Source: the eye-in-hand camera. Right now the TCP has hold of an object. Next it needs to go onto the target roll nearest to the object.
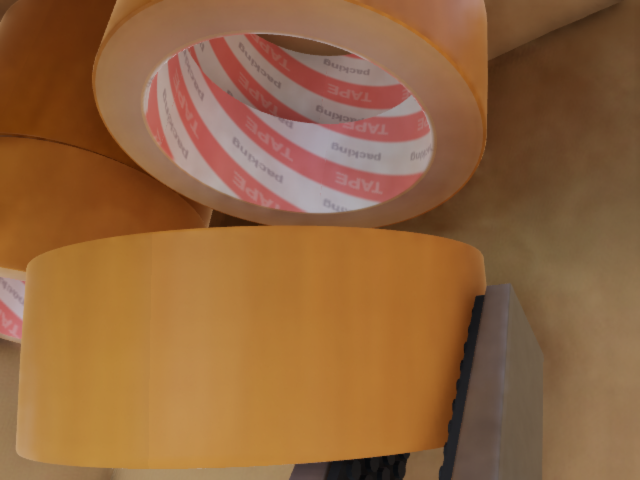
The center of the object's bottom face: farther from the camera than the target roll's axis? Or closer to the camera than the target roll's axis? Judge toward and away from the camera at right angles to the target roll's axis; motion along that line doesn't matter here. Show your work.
Leading end at (263, 272), target roll at (288, 141)
Gap along the axis ≈ 38.8 mm
Pushed straight on, it lands at (287, 138)
Its miss has a component of 3.2 px closer to the camera
Scale that way ≈ 2.21 px/mm
Offset = 3.2 / 2.21 = 1.4 mm
=> Closer

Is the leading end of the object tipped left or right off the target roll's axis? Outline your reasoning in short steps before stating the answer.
Leading end at (263, 272)
30 mm back along its center line: (265, 405)
If it were straight, that would be at (239, 401)
The difference has a component of 27.1 px right
At about 4.59 px/mm, that's 27.1 / 4.59 = 5.9 mm
Its back end leans asin(5.9 / 30) = 11° that way, so its leading end points left
=> Left

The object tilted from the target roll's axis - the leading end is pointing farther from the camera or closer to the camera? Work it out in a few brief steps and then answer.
If it were straight, the object would be seen about 67° from end-on
It's seen about 81° from end-on
Its back end leans 81 - 67 = 14° farther from the camera, so its leading end points closer to the camera
=> Closer
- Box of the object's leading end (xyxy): [28, 223, 482, 297]
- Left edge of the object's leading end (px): (39, 277)
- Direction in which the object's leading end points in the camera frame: [-0.04, -0.98, 0.20]
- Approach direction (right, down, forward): [0.13, -0.89, 0.45]
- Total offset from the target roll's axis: 1.5 mm
